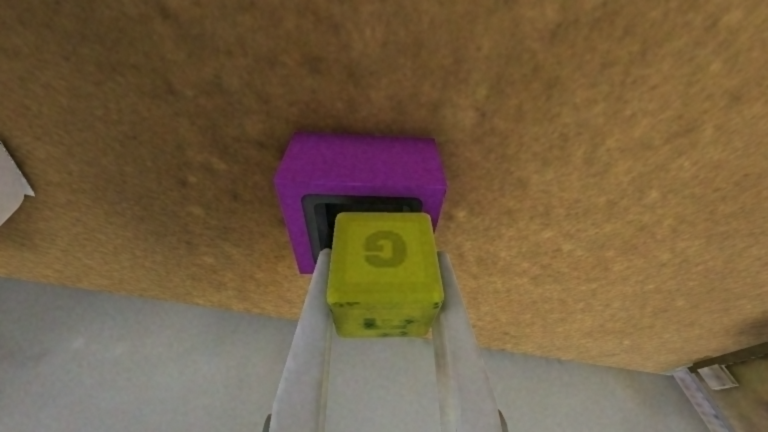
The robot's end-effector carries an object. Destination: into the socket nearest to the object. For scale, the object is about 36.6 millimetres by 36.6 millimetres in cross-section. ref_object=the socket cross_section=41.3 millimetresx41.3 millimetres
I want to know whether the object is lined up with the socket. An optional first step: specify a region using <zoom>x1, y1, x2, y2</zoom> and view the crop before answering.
<zoom>210, 100, 480, 370</zoom>
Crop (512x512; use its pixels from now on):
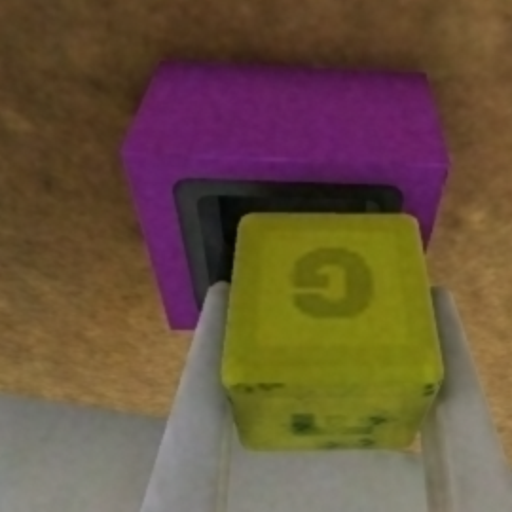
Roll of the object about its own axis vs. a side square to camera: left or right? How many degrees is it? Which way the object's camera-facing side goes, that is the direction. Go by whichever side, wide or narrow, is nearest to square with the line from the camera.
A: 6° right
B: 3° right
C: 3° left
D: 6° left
B
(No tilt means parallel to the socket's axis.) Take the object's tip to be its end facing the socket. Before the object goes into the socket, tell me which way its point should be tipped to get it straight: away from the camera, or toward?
Away
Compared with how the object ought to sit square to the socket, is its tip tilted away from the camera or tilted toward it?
Toward it
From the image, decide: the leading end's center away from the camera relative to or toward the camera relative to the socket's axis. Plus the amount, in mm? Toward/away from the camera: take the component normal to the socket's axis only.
toward, 9 mm
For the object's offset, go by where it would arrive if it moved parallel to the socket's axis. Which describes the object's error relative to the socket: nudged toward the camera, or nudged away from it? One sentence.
It's nudged toward the camera.
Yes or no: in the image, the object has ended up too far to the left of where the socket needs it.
No
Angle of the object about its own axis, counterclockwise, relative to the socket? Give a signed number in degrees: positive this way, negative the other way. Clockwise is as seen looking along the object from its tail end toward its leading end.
1
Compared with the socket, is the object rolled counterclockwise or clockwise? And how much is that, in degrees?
counterclockwise, 1°
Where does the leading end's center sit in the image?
(326, 260)
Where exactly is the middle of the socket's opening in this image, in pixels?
(289, 259)
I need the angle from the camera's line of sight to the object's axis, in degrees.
54°
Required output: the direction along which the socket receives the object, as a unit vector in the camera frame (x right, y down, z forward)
[-0.01, -0.71, 0.71]
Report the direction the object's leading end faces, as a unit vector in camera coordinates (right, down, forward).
[-0.02, -0.76, 0.65]
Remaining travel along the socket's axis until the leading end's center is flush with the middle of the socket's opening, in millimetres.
8 mm
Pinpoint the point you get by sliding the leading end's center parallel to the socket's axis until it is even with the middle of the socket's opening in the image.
(326, 236)
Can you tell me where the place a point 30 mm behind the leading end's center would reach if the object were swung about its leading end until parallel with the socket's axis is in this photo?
(327, 382)
